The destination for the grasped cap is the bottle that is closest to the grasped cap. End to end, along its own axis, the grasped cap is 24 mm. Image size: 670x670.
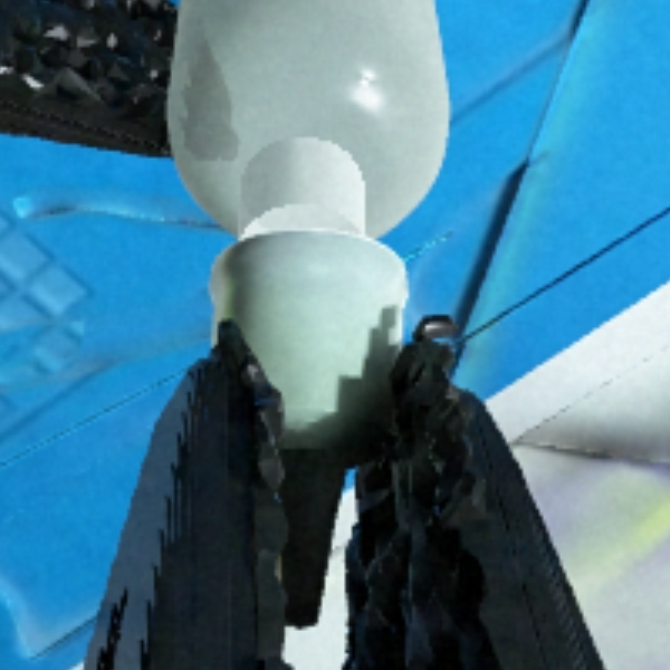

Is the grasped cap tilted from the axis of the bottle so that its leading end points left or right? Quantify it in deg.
right, 1°

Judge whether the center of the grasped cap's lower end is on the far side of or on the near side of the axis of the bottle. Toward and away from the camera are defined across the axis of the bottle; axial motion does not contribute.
near side

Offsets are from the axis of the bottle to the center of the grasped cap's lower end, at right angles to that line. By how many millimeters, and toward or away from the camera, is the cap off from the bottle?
7 mm toward the camera.

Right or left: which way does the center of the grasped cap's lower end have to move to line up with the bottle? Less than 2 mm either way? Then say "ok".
ok

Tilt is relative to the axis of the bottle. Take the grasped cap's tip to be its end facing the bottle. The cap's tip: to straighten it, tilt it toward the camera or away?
Away, by 25°.

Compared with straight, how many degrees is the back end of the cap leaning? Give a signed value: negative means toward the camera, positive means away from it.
+25°
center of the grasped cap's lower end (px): [308, 274]
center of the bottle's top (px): [301, 257]
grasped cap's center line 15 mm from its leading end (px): [304, 481]
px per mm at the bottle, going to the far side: 9.8
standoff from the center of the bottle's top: 11 mm
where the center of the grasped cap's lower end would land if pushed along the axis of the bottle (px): [307, 187]
